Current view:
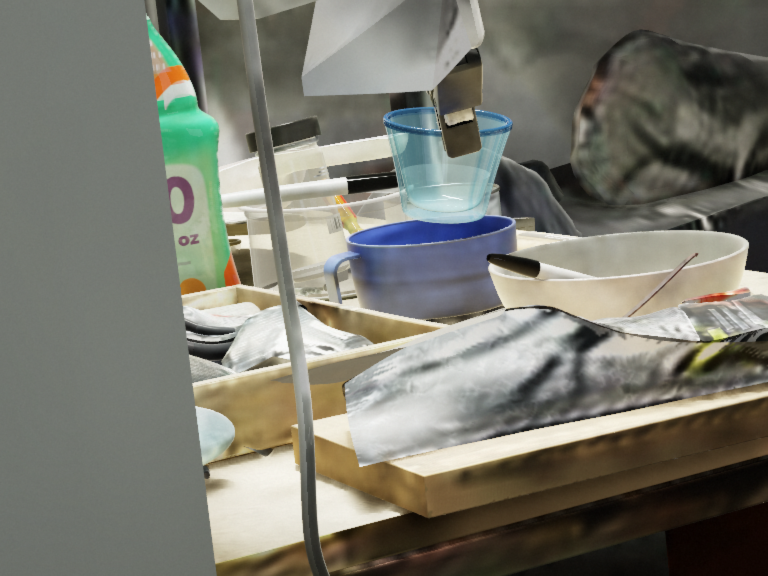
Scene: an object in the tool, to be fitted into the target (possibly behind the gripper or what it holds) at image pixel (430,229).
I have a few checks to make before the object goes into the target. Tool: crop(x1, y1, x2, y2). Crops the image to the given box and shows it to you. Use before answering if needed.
crop(260, 60, 590, 390)
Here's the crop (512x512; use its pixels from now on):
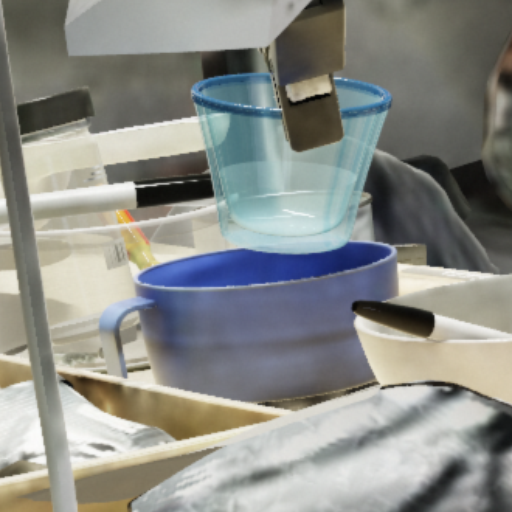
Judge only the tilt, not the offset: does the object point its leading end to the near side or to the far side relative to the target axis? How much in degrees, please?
5 degrees to the far side
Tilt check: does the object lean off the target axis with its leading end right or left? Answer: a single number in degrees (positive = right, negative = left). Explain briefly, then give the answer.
Leading end at (285, 240)
30 mm back along its center line: (288, 168)
If it were straight, that would be at (277, 167)
The difference has a component of 10.5 px right
At about 2.48 px/mm, that's 10.5 / 2.48 = 4.2 mm
Its rear end leans asin(4.2 / 30) = 8° that way, so its leading end points left
=> -8
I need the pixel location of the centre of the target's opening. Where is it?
(264, 263)
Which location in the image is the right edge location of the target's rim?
(392, 249)
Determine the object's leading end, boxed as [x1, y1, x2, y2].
[222, 226, 348, 255]
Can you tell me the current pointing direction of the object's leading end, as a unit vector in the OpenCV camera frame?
[-0.03, 0.97, 0.25]
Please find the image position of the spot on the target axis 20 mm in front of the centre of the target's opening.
(259, 214)
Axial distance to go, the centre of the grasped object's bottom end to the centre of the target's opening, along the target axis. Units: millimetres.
6.8 mm
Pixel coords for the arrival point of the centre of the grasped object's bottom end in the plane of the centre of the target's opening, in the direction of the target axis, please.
(287, 257)
